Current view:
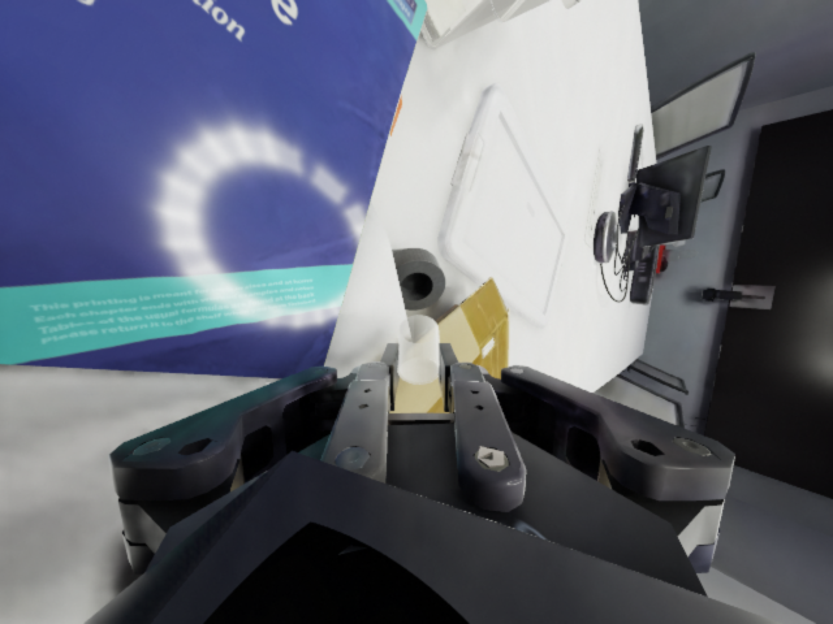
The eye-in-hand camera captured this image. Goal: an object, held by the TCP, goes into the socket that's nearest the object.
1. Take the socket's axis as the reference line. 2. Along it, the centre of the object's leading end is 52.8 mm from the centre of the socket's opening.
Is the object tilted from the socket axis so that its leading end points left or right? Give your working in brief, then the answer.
Leading end at (418, 330)
30 mm back along its center line: (419, 369)
If it were straight, that would be at (428, 368)
The difference has a component of 9.2 px left
At about 1.92 px/mm, that's 9.2 / 1.92 = 4.8 mm
Its tail end leans asin(4.8 / 30) = 9° that way, so its leading end points right
So: right

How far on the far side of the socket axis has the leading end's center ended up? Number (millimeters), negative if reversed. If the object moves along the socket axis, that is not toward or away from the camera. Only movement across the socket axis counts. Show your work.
Leading end at (418, 330), socket at (416, 287)
Gap along the axis ≈ 52.8 mm
Pushed straight in, it lands at (407, 283)
Its miss has a component of 6.2 px to the near side
Scale that way ≈ 1.08 px/mm
Offset = 6.2 / 1.08 = 5.7 mm
So: -5.7
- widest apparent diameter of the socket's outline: 33 px
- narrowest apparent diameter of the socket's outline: 27 px
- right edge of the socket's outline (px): (432, 282)
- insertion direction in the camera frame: [-0.16, -0.62, 0.77]
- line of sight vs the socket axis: 35°
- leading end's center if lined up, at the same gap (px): (430, 333)
